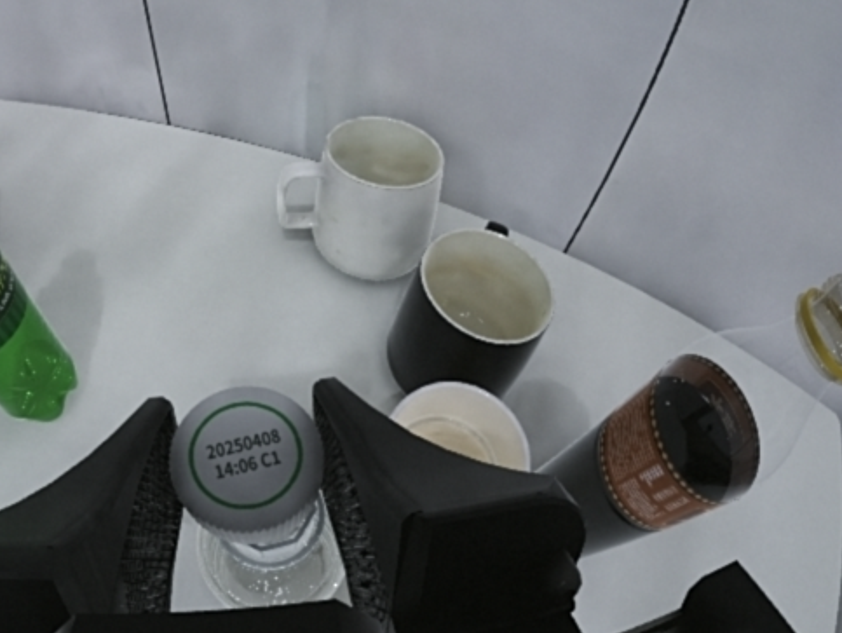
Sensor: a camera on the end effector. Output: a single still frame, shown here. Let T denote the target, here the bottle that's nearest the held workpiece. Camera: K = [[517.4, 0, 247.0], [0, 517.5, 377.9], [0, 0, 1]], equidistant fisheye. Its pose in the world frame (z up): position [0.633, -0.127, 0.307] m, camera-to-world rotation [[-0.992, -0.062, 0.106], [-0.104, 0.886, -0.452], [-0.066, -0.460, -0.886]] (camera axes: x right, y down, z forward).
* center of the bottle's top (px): [267, 503]
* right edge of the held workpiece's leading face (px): [321, 472]
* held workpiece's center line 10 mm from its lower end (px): [246, 460]
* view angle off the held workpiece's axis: 17 degrees
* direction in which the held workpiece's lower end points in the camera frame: [0.07, 0.46, 0.89]
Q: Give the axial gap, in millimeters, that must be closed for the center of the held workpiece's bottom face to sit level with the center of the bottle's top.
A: Unclear when looking along the axis: roughly 12 to 27 mm. A look from the side would settle it.
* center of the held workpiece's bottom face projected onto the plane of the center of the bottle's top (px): [255, 499]
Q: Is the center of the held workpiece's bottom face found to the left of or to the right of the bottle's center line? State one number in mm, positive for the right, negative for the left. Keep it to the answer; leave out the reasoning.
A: -3
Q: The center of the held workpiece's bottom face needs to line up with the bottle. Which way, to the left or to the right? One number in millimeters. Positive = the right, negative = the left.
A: 3
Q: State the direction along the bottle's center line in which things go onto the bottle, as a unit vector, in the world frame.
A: [0.00, 0.00, -1.00]
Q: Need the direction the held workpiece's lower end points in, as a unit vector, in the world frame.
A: [0.00, 0.00, -1.00]
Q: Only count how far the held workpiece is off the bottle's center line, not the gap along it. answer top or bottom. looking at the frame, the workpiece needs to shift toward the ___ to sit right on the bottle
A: bottom
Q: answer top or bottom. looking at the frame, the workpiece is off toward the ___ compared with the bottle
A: top
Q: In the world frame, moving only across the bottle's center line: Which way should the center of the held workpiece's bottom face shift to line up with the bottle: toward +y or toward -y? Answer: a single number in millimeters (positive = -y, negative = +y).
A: -1
